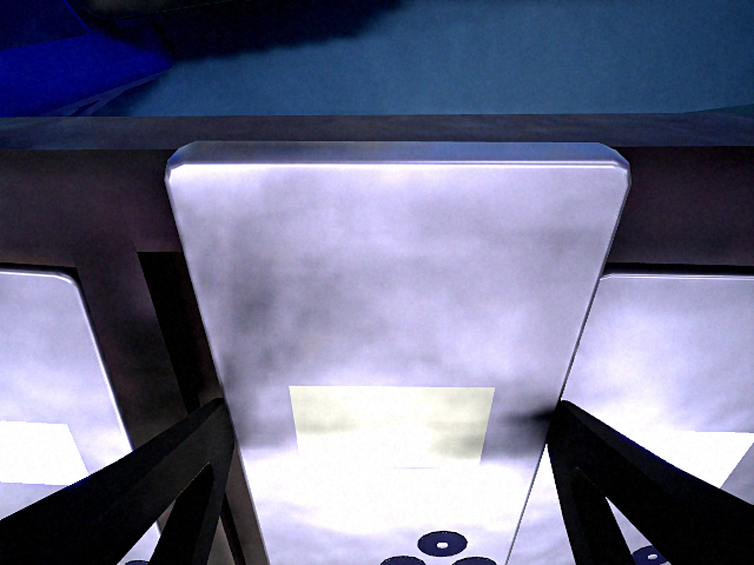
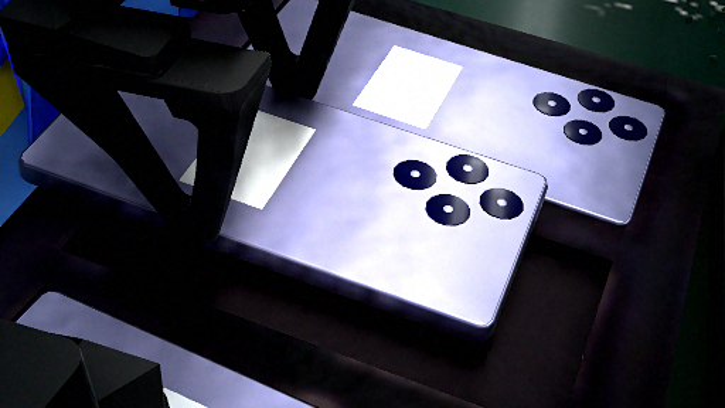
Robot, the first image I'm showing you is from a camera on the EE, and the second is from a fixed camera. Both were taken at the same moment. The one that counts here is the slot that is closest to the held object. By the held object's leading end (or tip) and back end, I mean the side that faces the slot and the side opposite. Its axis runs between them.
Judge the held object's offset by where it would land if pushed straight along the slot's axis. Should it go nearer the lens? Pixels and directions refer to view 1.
No
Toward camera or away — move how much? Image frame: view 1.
27.7 mm away from the camera.
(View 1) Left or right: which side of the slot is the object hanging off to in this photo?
right
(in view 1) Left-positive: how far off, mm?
-15.3 mm
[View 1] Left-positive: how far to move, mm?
15.3 mm
